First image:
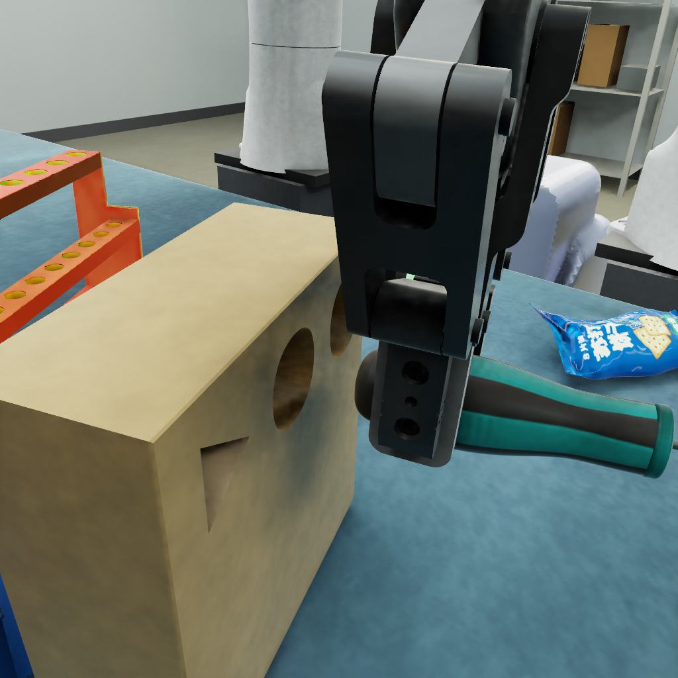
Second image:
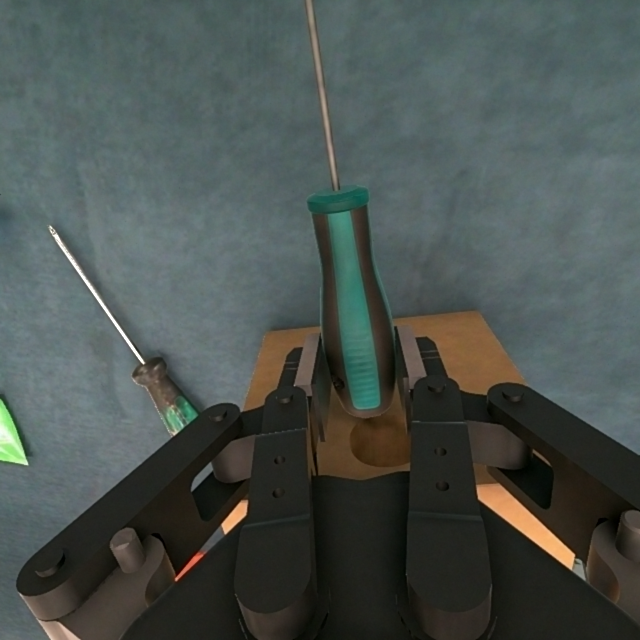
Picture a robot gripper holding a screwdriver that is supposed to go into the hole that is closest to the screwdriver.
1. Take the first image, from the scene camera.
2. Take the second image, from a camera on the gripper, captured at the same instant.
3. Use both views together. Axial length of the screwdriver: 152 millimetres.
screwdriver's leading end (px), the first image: [359, 380]
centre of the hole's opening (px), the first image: [294, 378]
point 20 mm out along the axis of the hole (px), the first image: [360, 394]
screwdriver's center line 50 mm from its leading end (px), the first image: [539, 417]
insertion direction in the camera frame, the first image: [-0.94, -0.20, 0.29]
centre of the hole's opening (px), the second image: [385, 439]
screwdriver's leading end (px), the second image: [368, 406]
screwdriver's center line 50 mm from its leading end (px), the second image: [350, 286]
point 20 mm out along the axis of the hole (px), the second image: [382, 399]
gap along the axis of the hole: 17.9 mm
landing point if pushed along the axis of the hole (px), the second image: [371, 441]
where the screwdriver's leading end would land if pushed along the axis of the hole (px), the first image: [302, 367]

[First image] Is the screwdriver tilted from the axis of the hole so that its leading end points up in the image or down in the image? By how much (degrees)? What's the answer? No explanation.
down, 1°

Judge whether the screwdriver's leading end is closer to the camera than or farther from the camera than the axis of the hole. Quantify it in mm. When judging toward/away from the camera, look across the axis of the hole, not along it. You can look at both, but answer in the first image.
farther, 4.2 mm

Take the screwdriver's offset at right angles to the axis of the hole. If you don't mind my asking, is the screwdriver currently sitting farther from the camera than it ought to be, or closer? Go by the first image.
farther

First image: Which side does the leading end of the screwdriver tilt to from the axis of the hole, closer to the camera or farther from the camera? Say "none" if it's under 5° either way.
none

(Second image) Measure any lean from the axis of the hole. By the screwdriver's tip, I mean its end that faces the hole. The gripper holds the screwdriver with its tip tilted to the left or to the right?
The tip is tilted to the right.

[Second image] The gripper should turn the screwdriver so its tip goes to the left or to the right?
So the tip goes to the left.
